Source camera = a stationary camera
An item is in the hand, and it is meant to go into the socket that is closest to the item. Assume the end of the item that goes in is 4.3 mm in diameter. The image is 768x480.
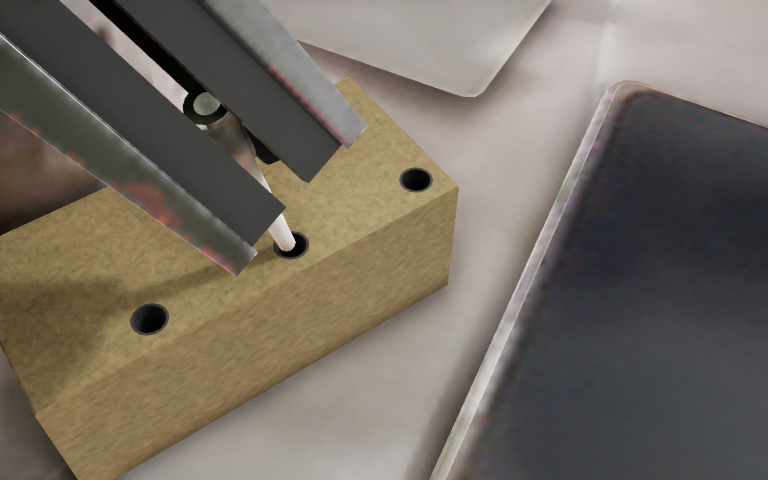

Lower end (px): (287, 243)
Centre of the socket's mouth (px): (291, 245)
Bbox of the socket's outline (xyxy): [276, 233, 306, 257]
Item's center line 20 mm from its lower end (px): (258, 195)
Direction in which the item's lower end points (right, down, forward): [0.15, 0.41, 0.90]
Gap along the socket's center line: 1.3 mm
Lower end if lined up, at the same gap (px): (290, 241)
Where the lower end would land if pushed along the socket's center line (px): (287, 247)
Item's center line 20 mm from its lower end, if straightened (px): (278, 173)

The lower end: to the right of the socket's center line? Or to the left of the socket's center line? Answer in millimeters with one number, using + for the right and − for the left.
-0.7

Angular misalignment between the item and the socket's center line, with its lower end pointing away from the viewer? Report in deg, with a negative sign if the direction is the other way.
11.4

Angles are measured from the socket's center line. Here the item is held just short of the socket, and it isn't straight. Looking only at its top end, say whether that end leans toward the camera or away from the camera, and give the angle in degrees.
Toward the camera, 11.4°

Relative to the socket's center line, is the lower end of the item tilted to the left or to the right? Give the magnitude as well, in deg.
11.1° right

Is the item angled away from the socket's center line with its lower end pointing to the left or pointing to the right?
Right
